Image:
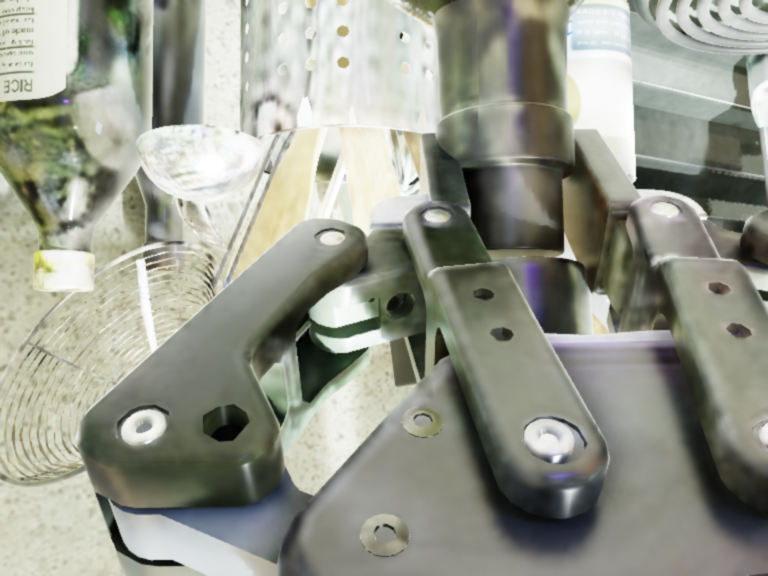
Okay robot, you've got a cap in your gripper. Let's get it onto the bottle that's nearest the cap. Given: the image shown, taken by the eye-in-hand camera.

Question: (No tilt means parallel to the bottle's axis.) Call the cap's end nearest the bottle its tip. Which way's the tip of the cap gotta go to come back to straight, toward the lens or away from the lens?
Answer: Toward
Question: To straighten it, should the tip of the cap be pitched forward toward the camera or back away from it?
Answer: The tip should be pitched forward toward the camera.
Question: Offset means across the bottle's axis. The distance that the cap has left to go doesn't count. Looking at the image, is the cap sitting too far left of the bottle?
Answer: No
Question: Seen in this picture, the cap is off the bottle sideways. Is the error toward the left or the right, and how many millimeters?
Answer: Toward the right, 2.0 mm
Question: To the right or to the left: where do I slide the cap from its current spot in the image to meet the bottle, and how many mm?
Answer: To the left, 2.0 mm
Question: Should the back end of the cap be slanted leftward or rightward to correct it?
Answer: It should be slanted leftward.
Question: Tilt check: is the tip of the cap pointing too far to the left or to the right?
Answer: left
